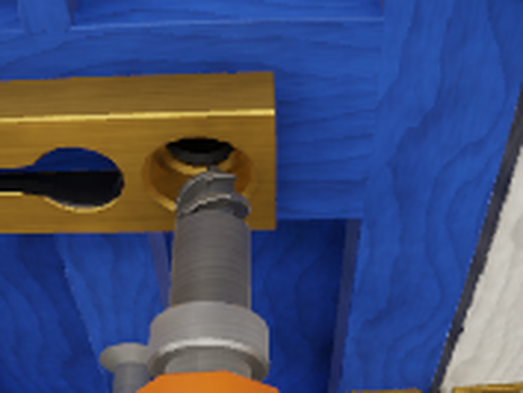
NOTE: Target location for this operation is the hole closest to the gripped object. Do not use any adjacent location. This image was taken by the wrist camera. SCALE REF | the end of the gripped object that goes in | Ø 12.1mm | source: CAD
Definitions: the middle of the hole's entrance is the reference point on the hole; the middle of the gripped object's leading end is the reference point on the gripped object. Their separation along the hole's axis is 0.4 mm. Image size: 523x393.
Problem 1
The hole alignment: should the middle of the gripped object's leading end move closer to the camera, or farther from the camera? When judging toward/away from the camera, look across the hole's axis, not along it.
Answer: farther
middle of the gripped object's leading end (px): [213, 168]
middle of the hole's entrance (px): [199, 176]
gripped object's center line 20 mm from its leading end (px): [211, 266]
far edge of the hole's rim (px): [198, 209]
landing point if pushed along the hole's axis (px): [213, 166]
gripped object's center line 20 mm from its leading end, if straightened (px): [211, 266]
